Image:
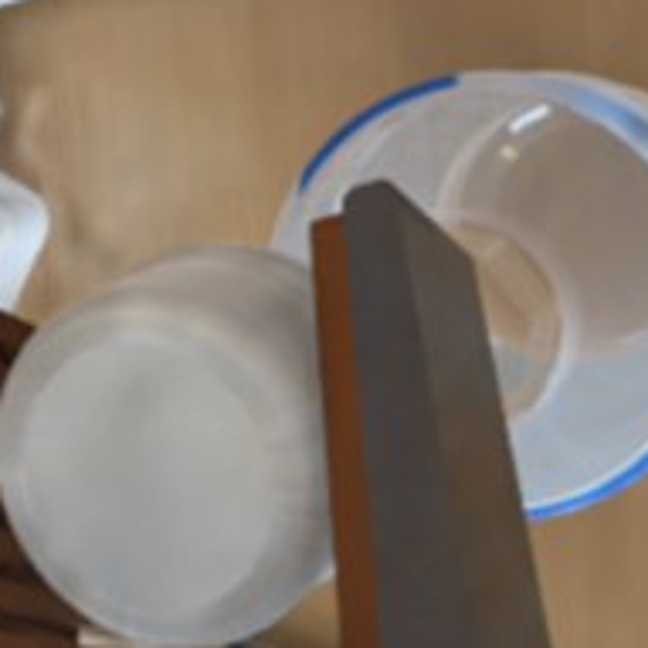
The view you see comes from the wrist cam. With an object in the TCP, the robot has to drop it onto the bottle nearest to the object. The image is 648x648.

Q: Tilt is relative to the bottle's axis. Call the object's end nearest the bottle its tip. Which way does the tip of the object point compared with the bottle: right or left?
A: Right
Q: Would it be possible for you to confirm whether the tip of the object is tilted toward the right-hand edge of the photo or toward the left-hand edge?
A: It is tilted toward the right-hand edge.
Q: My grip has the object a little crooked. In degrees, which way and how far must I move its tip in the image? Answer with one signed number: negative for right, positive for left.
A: 4°
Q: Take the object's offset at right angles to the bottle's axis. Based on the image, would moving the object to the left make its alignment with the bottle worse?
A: Yes
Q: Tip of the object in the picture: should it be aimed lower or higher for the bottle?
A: lower
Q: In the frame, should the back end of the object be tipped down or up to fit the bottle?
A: up
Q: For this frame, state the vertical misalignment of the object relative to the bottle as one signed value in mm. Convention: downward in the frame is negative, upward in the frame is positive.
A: -0.7 mm
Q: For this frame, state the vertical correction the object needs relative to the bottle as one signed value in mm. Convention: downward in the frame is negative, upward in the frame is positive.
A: +0.7 mm
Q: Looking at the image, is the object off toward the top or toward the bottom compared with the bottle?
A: It's off toward the bottom of the image.
